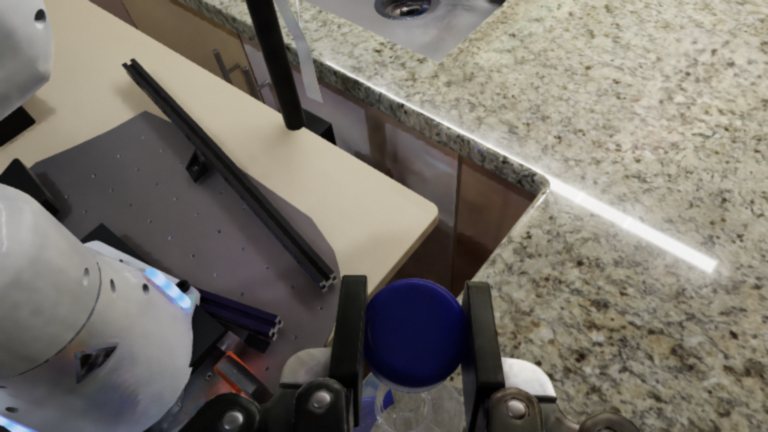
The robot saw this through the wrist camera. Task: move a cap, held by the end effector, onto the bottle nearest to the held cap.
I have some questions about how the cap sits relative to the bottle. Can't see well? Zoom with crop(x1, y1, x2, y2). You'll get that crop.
crop(310, 212, 530, 432)
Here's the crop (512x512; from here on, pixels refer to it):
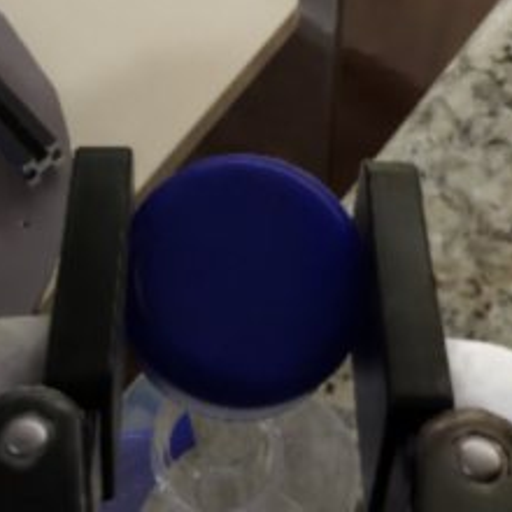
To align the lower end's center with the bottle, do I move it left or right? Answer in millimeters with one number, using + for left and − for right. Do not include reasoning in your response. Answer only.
8.4
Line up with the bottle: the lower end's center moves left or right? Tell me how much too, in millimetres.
left, 8.4 mm
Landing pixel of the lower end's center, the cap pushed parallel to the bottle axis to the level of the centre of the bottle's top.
[254, 482]
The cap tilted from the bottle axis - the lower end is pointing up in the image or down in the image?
up
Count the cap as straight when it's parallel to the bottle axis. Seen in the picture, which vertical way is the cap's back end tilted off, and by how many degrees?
Down, 9°
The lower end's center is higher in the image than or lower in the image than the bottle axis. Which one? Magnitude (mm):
lower, 11.2 mm
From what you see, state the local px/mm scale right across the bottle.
4.7
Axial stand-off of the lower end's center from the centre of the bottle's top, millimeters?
Unclear from nearly end-on: about 82 to 110 mm. A side view would settle it.
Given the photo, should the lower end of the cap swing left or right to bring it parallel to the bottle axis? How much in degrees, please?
right, 5°
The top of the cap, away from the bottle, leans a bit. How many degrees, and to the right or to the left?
5° to the right
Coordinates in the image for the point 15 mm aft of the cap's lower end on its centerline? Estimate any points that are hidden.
[241, 283]
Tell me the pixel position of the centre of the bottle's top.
[213, 428]
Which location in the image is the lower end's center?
[234, 306]
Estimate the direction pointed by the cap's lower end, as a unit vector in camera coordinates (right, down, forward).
[0.00, 0.42, 0.91]
